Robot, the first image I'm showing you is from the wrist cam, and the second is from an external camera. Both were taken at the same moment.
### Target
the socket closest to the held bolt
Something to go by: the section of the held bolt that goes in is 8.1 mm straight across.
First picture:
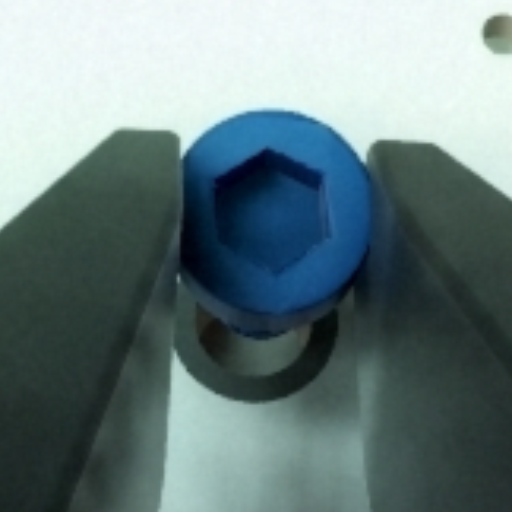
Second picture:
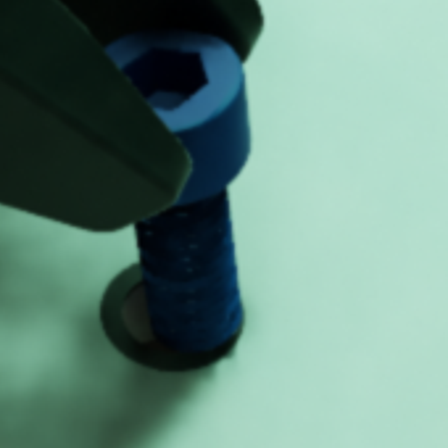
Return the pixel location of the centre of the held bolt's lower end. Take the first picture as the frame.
(260, 285)
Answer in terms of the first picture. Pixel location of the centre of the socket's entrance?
(253, 319)
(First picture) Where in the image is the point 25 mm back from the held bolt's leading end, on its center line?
(269, 219)
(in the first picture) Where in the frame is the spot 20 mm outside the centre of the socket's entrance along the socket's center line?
(263, 220)
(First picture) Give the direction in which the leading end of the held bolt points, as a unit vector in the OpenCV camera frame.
[0.02, 0.27, 0.96]
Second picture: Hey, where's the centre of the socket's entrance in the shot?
(172, 312)
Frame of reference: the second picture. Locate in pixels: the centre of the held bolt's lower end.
(196, 319)
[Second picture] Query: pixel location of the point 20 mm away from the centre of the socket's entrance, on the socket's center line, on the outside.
(187, 162)
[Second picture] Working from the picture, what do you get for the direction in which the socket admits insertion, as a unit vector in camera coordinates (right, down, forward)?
[-0.04, 0.63, 0.78]
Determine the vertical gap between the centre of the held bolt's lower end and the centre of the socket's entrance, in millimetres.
0.9 mm
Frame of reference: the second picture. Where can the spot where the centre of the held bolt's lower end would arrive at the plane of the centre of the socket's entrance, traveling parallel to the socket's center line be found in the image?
(195, 325)
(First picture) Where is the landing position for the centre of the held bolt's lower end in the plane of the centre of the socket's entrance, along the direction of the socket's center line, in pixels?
(260, 289)
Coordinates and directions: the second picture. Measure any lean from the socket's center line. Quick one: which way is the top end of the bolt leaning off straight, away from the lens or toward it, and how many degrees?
Away from the lens, 4°
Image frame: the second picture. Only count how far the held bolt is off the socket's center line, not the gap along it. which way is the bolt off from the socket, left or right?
right
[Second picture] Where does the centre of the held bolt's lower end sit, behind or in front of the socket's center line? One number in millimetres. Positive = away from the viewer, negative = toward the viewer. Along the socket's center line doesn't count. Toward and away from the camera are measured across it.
-1.2
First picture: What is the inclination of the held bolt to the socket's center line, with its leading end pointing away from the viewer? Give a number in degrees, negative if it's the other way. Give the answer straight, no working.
10
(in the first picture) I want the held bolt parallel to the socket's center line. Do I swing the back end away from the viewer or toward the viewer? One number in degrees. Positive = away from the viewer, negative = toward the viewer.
10
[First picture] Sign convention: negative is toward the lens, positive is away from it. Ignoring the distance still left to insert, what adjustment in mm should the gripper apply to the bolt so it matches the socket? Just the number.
-2.4
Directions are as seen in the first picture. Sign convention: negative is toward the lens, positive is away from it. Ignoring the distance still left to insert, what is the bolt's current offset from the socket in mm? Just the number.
2.4
